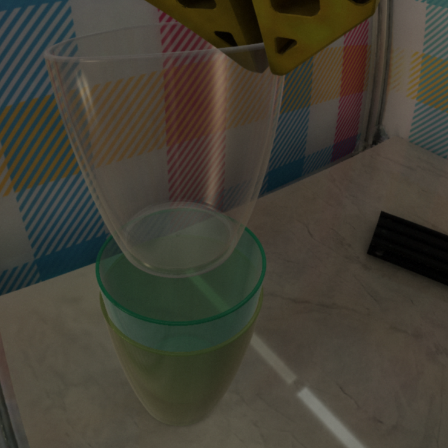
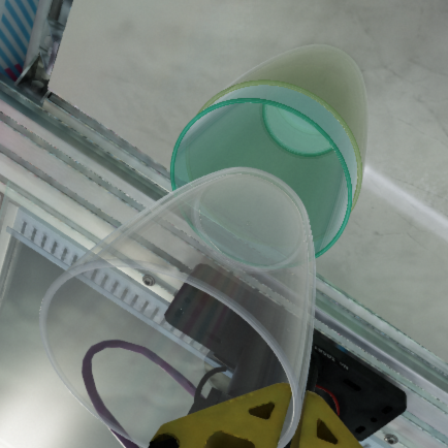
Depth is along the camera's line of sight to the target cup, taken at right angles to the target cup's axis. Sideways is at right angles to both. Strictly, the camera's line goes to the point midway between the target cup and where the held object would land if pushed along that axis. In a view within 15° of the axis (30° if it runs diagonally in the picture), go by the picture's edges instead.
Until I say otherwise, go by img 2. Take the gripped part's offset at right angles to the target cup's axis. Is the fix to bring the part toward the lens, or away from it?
Toward the lens, 3.6 mm.
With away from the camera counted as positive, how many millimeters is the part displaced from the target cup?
3.6 mm
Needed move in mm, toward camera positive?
3.6 mm
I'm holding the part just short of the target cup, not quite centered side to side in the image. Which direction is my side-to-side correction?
Leftward.
